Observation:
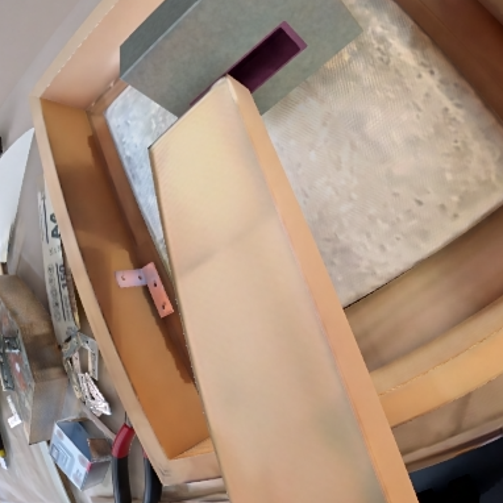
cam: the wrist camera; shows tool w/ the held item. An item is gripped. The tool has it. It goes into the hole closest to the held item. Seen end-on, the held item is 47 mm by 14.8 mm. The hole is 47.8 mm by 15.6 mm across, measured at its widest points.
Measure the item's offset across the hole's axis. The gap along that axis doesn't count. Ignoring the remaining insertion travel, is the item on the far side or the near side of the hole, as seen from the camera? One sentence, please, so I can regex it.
It is on the far side.
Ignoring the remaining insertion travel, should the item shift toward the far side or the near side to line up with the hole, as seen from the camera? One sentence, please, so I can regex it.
It should shift toward the near side.
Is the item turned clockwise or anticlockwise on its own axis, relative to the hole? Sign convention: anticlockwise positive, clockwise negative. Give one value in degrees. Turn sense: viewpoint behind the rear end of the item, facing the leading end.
2
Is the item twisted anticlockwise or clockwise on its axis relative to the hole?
anticlockwise
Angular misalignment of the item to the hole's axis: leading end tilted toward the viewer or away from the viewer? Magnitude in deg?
3 degrees toward
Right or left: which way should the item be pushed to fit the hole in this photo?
It should be pushed to the right.
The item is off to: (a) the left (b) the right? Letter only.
a
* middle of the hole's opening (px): x=248, y=75
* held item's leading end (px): x=196, y=119
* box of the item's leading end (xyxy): [146, 72, 249, 159]
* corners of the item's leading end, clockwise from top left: x=146, y=146, x=225, y=72, x=249, y=90, x=172, y=159
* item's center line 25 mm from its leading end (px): x=210, y=164
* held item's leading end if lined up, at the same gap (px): x=254, y=89
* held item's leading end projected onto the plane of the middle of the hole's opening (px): x=192, y=104
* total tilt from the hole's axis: 3 degrees
